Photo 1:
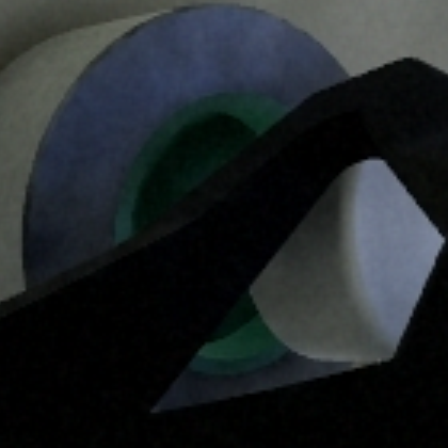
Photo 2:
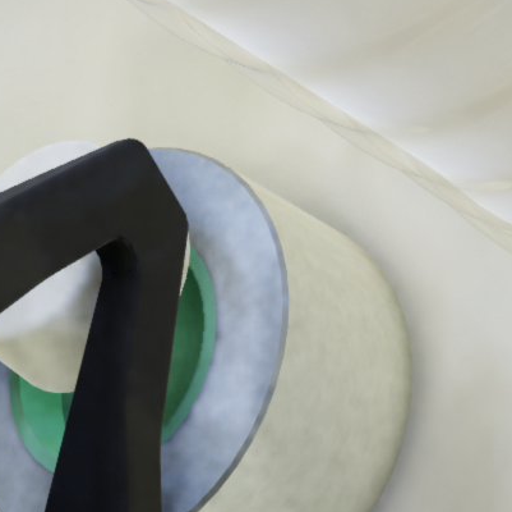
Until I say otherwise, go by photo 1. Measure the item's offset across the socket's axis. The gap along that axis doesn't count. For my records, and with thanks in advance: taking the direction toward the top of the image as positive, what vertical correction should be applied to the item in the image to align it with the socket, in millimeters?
-1 mm
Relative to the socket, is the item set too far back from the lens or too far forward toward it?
Too far back from the lens, 7 mm.
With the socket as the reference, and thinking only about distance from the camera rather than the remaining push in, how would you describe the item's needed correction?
Closer to the camera
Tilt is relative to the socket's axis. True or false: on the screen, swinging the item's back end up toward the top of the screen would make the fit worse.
True
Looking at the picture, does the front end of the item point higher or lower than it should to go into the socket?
lower
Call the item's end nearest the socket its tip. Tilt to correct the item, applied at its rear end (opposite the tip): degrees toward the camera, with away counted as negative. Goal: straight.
6°
